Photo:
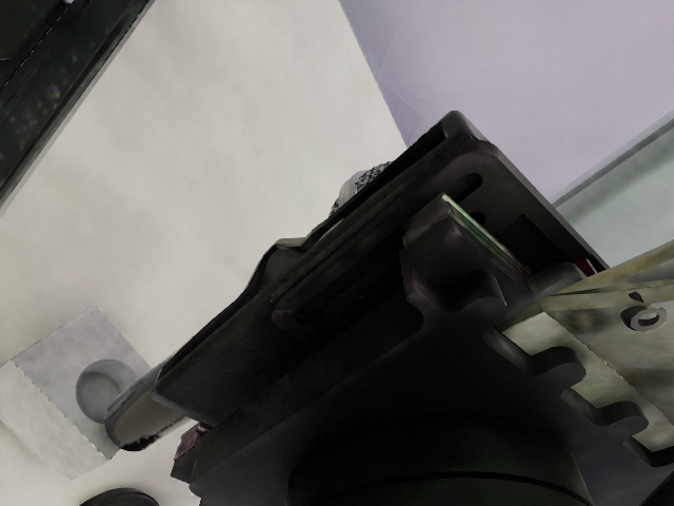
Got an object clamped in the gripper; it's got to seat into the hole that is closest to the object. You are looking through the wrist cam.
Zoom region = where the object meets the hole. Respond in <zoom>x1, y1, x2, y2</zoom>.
<zoom>30, 286, 250, 506</zoom>
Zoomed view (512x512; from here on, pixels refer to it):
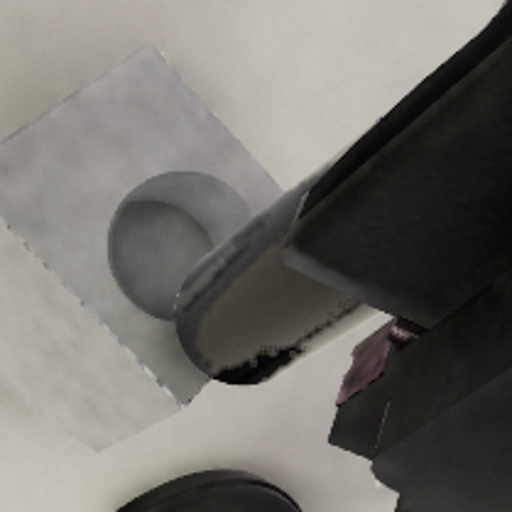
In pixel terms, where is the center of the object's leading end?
(244, 314)
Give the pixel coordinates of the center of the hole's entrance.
(187, 244)
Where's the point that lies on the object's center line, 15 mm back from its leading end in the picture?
(270, 296)
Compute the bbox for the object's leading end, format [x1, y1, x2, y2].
[172, 246, 310, 387]
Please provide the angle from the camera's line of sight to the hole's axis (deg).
30
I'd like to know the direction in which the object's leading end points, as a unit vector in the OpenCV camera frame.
[-0.67, 0.50, 0.55]
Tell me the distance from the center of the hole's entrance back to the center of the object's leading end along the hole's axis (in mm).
4.6
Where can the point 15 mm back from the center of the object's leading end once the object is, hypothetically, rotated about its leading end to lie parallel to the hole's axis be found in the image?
(274, 297)
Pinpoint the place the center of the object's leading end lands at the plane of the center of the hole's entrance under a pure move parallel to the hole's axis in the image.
(234, 319)
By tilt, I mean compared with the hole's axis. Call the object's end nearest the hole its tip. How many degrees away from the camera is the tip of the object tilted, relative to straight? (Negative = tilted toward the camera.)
3°
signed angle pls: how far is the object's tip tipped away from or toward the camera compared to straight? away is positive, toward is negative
+3°
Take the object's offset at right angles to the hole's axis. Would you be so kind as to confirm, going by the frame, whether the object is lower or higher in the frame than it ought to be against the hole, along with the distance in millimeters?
Lower, 22.8 mm
